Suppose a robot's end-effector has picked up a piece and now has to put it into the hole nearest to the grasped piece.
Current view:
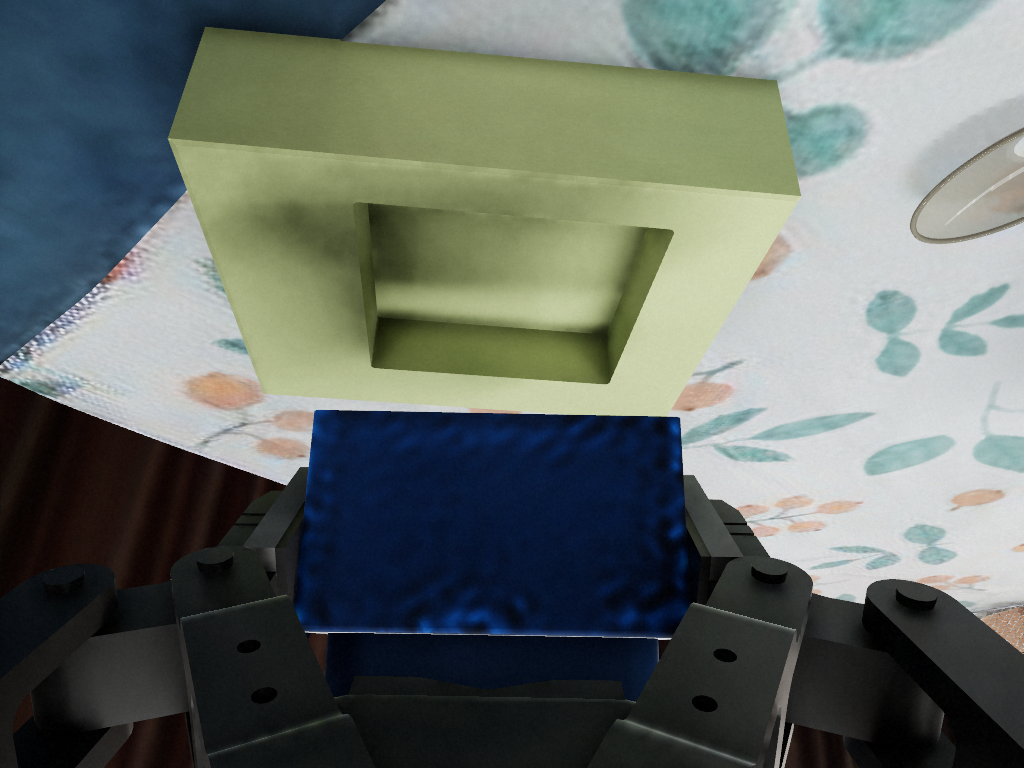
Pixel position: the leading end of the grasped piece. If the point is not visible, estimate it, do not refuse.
(498, 456)

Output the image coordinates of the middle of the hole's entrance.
(502, 308)

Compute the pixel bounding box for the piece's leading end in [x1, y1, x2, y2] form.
[312, 409, 681, 488]

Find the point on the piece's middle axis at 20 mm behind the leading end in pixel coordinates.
(496, 553)

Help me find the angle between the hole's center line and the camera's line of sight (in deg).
55

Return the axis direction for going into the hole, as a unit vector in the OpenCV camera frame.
[0.02, -0.87, 0.49]

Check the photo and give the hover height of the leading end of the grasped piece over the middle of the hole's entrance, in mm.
38.0

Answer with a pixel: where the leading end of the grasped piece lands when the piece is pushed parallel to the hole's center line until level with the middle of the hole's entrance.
(503, 307)

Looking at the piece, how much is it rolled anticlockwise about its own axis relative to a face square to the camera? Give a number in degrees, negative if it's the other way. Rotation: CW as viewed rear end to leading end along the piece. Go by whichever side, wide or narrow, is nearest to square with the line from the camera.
1

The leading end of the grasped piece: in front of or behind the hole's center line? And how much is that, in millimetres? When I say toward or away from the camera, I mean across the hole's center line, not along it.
0.5 mm in front

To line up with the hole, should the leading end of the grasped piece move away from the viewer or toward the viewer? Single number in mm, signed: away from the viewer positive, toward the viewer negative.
0.5

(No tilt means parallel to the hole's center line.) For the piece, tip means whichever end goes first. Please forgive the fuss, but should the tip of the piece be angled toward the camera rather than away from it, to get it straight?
No

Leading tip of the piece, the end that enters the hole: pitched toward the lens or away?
Toward the lens

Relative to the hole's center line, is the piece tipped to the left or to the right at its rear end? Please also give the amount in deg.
1° right

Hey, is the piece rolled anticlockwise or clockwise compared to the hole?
anticlockwise

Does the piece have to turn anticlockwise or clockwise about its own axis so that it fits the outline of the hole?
clockwise
